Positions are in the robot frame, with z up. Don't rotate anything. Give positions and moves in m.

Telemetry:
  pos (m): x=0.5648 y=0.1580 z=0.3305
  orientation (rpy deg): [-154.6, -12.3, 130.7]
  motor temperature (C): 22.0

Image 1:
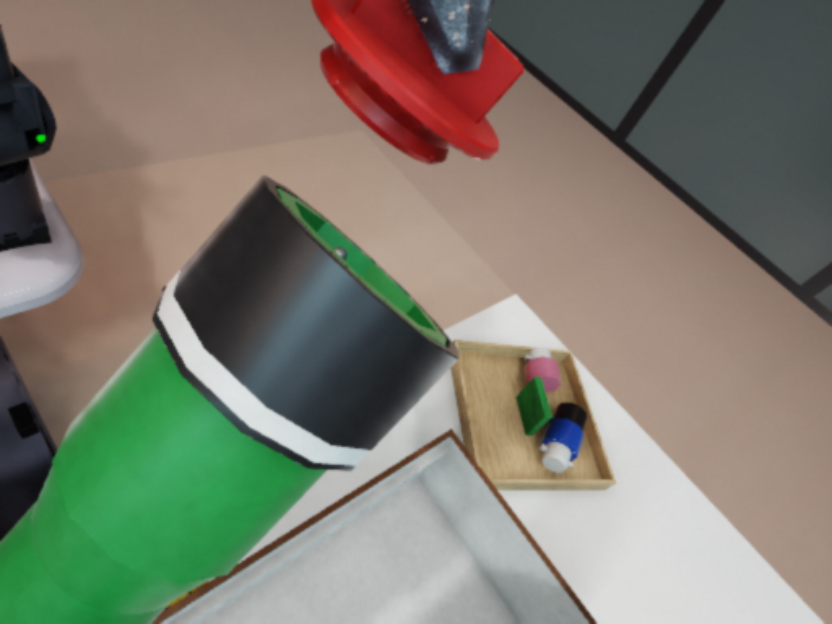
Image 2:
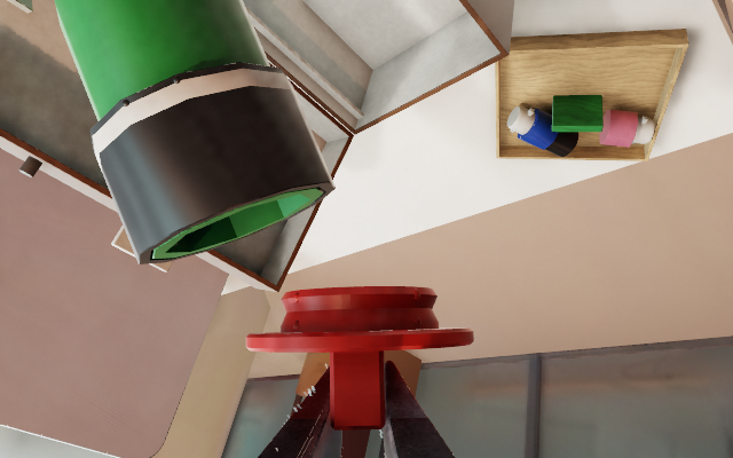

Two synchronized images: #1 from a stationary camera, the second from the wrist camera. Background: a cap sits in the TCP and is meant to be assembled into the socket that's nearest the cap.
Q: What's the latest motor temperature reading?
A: 22.0 C

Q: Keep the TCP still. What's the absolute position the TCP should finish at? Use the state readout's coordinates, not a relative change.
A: x=0.5648 y=0.1580 z=0.3305
